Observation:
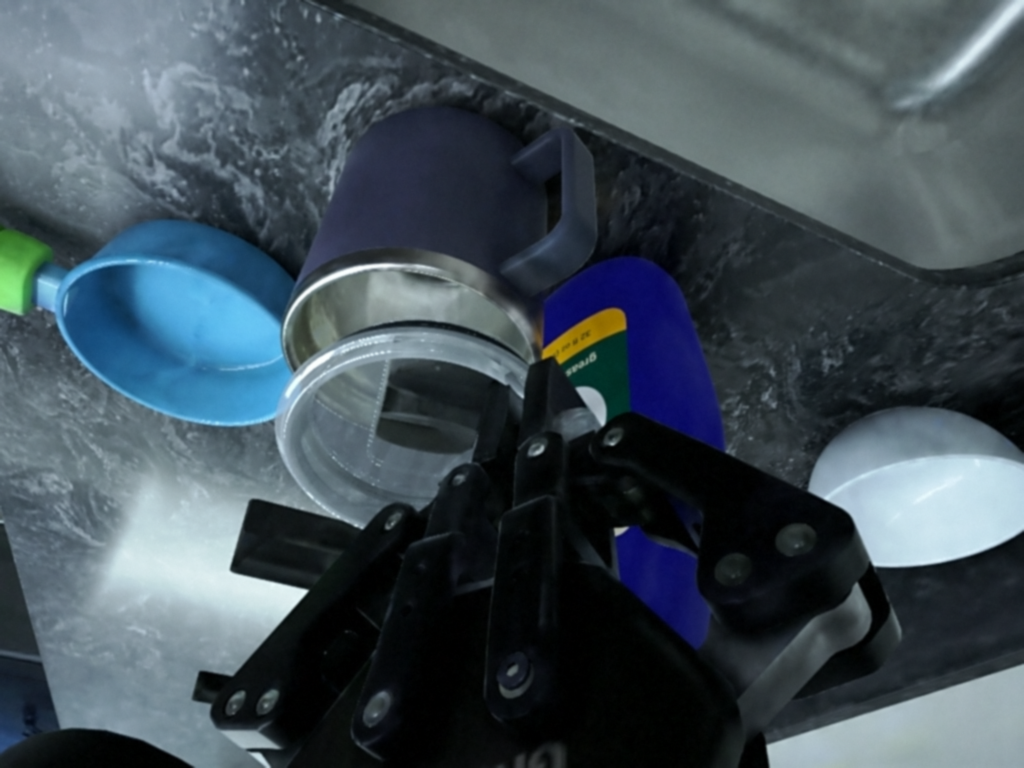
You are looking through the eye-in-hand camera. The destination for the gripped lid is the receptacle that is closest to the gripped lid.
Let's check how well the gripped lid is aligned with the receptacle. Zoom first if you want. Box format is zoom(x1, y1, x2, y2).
zoom(170, 130, 640, 600)
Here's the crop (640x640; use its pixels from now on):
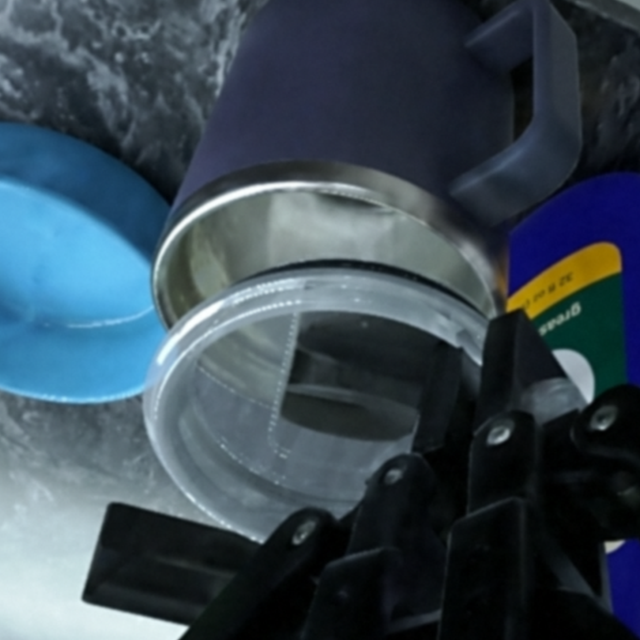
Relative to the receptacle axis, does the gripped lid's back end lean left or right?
right
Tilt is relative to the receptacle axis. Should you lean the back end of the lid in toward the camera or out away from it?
away
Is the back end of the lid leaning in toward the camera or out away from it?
toward
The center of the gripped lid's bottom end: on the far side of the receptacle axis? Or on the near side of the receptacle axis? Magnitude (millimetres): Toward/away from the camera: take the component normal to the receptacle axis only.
4 mm to the near side
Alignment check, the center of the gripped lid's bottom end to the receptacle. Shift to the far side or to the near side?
far side
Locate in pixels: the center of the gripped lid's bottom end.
(351, 387)
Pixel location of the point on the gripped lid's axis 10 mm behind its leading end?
(347, 417)
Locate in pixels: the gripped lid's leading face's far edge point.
(329, 493)
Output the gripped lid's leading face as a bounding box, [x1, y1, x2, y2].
[183, 252, 516, 495]
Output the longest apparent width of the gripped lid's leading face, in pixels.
334
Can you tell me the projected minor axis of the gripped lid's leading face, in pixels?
241
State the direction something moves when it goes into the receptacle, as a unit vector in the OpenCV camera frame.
[0.06, -0.76, 0.65]
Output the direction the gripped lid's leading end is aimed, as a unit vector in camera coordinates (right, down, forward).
[0.00, -0.65, 0.76]
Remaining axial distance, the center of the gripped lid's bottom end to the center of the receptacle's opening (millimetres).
22 mm
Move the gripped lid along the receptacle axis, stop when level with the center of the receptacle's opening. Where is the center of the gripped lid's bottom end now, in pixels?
(363, 318)
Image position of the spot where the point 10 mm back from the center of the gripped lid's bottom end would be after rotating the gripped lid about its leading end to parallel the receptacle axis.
(345, 422)
